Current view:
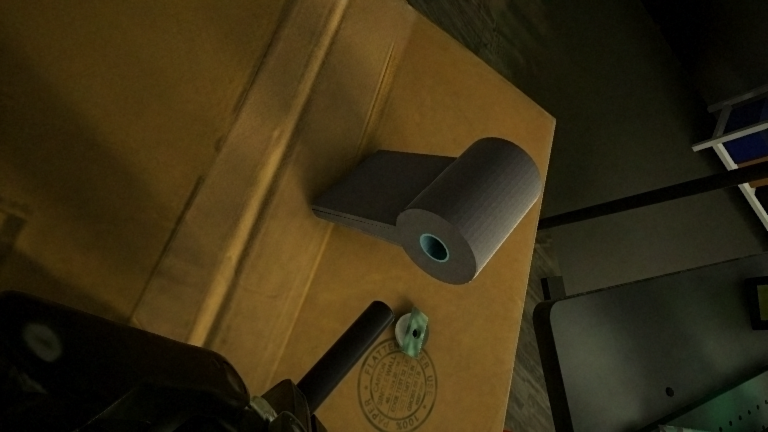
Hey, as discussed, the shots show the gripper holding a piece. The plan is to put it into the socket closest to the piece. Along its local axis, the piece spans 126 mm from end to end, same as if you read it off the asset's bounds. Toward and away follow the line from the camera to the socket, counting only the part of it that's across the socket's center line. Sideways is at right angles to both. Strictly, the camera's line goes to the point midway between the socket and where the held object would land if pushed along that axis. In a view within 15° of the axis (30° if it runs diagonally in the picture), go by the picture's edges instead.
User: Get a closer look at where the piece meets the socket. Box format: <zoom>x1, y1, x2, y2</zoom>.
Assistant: <zoom>330, 190, 530, 390</zoom>
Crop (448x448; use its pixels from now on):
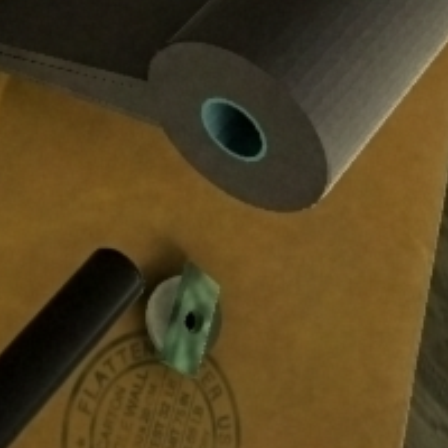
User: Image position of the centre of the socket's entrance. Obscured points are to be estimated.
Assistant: (233, 130)
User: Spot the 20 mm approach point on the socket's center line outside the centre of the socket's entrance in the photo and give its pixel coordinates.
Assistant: (167, 201)
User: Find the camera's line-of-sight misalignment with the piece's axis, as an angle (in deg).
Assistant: 64.9
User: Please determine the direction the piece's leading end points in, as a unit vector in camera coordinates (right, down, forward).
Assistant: [0.61, -0.58, 0.55]
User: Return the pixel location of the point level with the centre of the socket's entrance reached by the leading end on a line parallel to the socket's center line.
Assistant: (231, 146)
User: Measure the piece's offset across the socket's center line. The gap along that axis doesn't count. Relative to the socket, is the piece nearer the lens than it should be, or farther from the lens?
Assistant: Farther
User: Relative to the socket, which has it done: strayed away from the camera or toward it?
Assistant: away
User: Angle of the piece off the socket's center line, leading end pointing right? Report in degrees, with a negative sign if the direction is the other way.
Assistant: -0.5
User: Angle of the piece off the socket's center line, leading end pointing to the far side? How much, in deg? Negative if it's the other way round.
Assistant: 0.9
